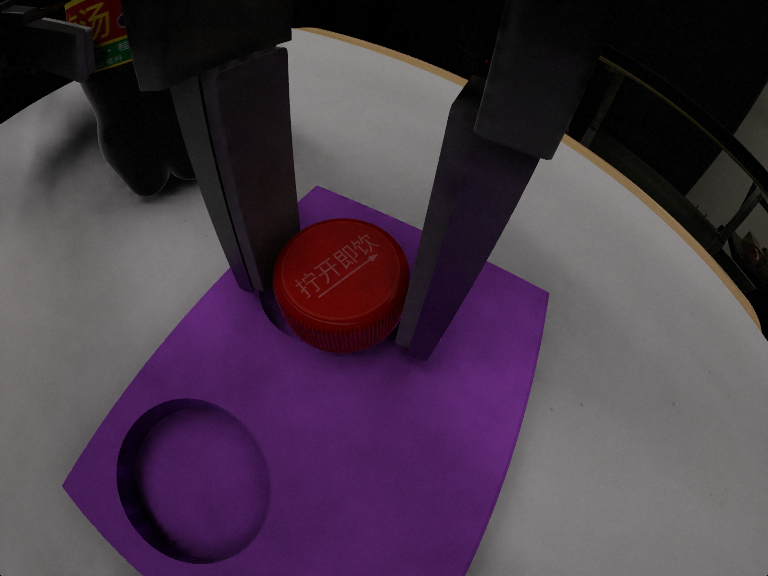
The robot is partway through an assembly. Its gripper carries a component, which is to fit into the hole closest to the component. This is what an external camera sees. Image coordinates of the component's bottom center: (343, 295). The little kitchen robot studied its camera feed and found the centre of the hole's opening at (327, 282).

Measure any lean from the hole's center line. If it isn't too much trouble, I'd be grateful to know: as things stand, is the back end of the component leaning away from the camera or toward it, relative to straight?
Toward
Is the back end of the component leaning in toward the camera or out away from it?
toward
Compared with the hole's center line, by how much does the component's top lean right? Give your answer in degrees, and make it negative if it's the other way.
-6
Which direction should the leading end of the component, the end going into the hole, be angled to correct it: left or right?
left
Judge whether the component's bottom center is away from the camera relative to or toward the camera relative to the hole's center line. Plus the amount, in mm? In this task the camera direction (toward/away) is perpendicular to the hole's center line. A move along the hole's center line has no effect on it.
5.2 mm toward
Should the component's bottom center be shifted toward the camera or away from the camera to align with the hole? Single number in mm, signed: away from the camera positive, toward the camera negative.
5.2
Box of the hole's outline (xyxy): [259, 233, 396, 345]
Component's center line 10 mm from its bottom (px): (340, 272)
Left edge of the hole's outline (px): (259, 279)
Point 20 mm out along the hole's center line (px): (329, 224)
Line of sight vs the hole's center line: 37 degrees
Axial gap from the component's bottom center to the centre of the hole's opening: 2.1 mm
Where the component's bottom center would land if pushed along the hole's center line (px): (342, 300)
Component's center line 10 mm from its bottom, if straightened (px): (345, 269)
